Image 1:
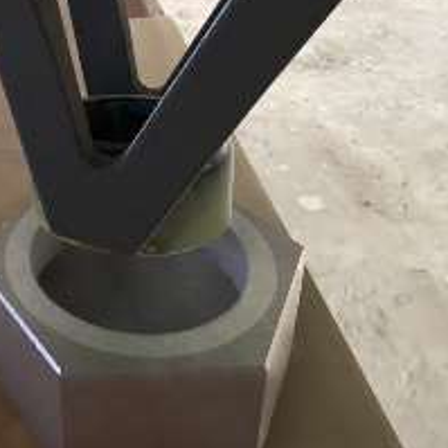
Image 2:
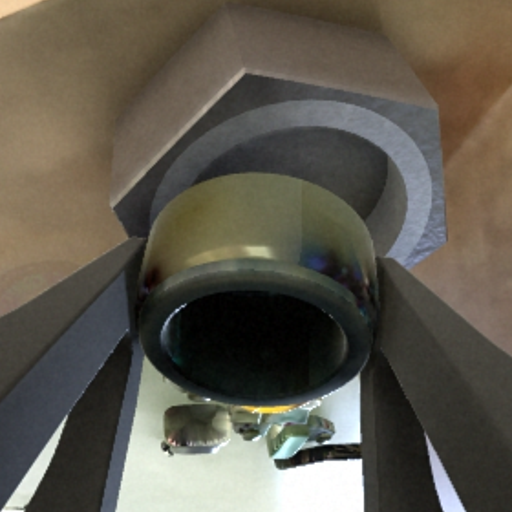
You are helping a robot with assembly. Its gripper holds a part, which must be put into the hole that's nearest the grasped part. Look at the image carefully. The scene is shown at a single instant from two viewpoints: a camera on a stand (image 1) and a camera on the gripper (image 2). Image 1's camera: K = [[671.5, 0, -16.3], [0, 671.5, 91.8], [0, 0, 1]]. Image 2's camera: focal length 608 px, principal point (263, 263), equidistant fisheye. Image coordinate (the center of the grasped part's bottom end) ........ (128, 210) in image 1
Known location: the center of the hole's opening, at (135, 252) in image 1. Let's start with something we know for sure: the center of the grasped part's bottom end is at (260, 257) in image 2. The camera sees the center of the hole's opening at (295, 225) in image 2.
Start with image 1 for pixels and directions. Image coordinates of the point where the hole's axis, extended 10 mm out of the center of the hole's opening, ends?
(136, 206)
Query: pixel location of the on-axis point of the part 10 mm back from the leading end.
(129, 160)
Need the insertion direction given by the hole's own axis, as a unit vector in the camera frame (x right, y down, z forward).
[0.09, 0.89, 0.44]
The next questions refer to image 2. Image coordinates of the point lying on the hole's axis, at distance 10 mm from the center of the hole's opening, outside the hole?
(307, 270)
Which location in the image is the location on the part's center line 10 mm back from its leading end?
(257, 307)
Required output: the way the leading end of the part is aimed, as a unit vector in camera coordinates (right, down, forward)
[0.05, -0.73, 0.68]
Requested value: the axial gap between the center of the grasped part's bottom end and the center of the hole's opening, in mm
4.3
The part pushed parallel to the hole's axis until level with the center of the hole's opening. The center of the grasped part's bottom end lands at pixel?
(256, 239)
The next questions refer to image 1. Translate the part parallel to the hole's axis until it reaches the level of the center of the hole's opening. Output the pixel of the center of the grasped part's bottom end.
(128, 229)
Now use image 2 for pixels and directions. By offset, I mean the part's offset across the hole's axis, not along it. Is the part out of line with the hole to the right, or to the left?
left
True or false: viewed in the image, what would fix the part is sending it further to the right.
True
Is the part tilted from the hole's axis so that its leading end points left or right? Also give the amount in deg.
11.2° right
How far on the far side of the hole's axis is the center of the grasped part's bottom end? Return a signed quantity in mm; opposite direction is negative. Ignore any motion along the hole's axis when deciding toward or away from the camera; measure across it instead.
0.8
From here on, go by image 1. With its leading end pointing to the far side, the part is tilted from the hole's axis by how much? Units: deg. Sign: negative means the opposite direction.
-11.3
